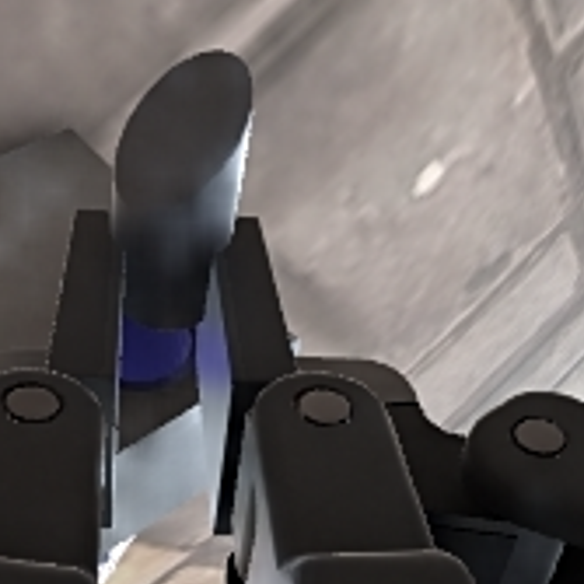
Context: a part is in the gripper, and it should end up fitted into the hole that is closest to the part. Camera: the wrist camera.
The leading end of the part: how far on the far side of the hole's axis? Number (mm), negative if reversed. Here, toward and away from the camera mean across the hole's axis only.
-1.8
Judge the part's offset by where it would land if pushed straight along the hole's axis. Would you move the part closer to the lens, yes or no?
No
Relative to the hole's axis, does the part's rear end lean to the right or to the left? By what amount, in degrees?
0°
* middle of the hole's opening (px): (136, 337)
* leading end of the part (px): (163, 296)
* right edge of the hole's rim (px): (191, 343)
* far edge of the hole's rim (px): (141, 297)
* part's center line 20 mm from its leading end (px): (175, 188)
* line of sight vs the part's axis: 40°
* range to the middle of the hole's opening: 13.5 cm
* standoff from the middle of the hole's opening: 12.1 mm
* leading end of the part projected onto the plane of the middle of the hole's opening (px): (157, 349)
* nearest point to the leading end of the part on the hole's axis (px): (141, 284)
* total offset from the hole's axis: 3.6 mm
